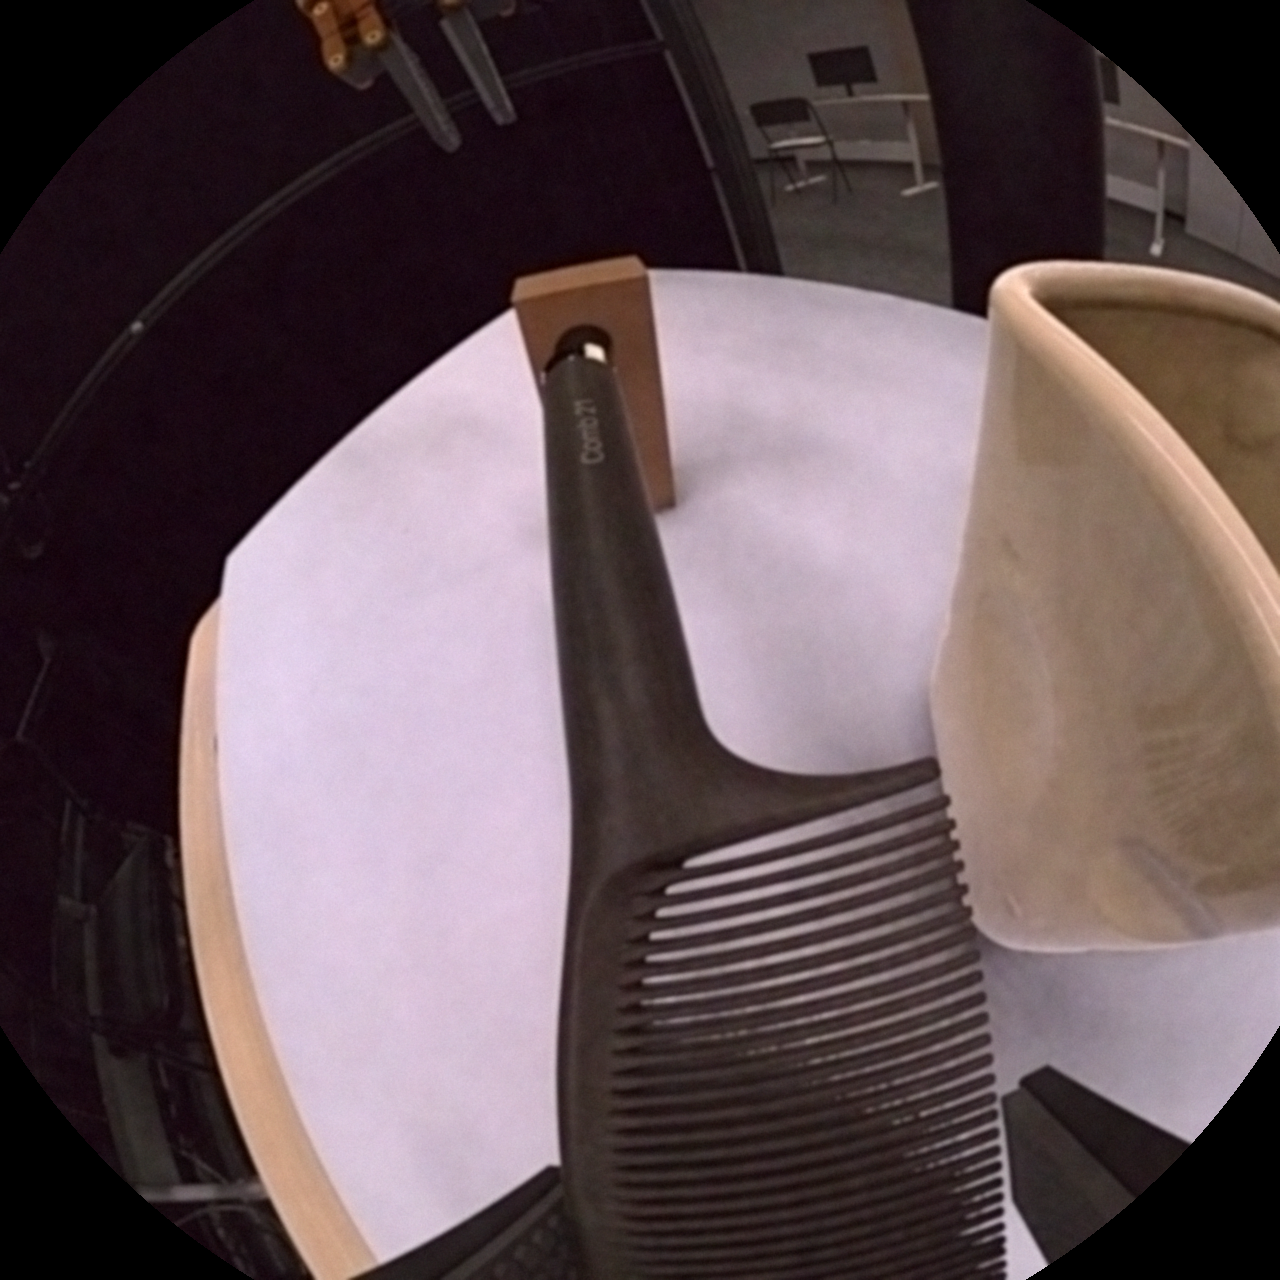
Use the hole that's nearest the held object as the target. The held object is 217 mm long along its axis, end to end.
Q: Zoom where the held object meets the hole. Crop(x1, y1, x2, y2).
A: crop(300, 80, 710, 490)
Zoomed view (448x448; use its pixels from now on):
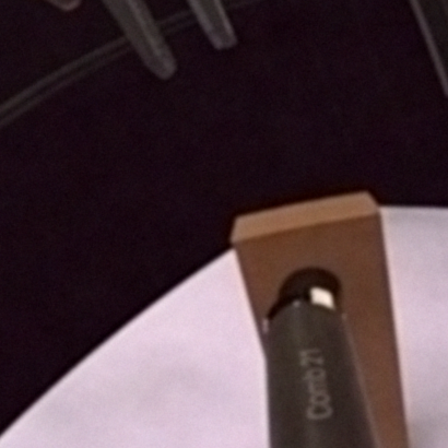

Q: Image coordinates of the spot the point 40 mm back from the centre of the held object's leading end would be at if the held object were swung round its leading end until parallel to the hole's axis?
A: (316, 407)

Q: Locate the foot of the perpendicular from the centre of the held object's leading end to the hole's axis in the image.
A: (318, 344)

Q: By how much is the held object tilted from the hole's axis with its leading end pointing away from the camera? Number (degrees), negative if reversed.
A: -5

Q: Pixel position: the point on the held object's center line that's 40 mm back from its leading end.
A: (319, 422)

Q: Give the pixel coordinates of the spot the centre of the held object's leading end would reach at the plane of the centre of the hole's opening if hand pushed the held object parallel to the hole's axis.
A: (298, 276)

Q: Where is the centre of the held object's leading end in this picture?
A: (304, 320)

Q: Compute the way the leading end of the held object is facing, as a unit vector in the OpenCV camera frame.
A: [-0.16, -0.84, 0.52]

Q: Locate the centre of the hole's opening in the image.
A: (310, 297)

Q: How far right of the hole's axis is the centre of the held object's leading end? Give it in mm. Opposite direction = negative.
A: -2.5

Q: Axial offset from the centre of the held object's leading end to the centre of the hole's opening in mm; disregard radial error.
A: 33.6 mm

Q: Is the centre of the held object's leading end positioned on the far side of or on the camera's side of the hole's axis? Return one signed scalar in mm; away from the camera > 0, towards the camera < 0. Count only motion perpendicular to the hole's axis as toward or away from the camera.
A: -7.2

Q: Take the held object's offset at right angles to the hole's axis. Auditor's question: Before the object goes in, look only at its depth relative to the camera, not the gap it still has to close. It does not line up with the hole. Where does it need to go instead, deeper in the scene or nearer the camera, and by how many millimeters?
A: Deeper in the scene, 7.2 mm
